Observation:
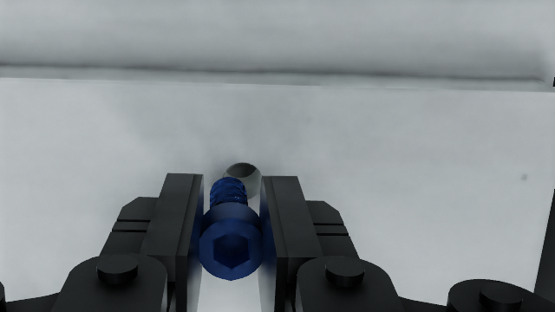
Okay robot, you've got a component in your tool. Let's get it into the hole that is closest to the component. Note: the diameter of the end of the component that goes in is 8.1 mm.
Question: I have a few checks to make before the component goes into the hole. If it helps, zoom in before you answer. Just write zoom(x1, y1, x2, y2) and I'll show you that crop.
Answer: zoom(180, 150, 330, 300)
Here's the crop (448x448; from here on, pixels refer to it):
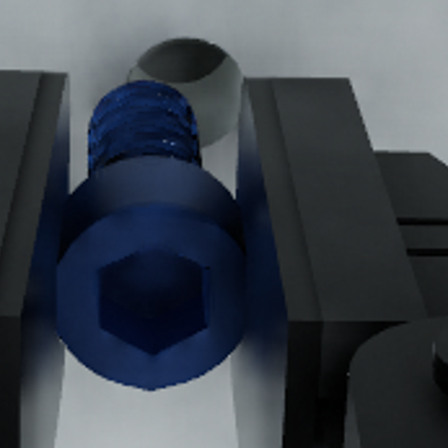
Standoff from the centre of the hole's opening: 2.3 mm
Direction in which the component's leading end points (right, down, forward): [-0.10, -0.32, 0.94]
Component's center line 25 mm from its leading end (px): (152, 276)
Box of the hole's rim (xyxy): [127, 38, 243, 149]
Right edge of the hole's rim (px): (244, 90)
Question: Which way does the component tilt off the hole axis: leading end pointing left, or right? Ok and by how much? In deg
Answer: 0°
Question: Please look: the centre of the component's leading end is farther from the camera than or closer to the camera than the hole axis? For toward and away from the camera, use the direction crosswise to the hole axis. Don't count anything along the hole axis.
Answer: Farther
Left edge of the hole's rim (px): (126, 99)
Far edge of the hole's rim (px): (189, 149)
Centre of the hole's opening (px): (185, 95)
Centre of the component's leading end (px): (142, 128)
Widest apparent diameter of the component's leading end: 110 px
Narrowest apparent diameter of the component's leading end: 100 px
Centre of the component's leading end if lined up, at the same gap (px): (186, 106)
